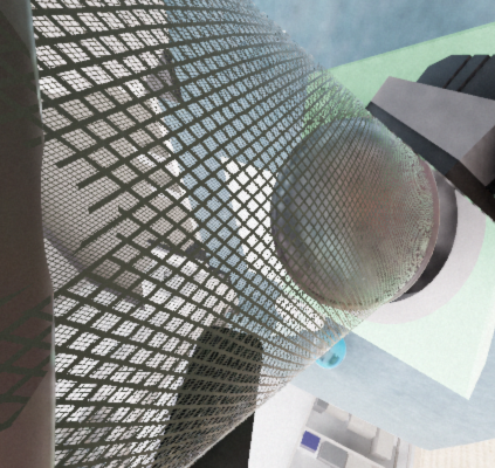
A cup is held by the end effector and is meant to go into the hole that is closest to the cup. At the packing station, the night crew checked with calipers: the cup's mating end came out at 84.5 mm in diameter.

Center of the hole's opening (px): [368, 218]
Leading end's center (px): [340, 216]
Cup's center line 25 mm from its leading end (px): [306, 215]
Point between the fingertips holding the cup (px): [298, 248]
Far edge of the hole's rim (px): [310, 216]
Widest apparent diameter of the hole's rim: 171 px
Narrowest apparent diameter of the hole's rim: 146 px
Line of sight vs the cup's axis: 30°
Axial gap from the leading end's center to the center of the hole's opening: 20.9 mm
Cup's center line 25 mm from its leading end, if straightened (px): [298, 214]
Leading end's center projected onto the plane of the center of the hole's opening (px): [366, 217]
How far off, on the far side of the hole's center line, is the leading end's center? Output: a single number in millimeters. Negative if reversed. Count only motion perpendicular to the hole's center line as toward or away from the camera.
0.8
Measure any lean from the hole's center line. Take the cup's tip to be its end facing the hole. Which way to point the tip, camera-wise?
Toward the camera.
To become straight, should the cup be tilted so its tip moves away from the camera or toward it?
It should be tilted so its tip moves toward the camera.
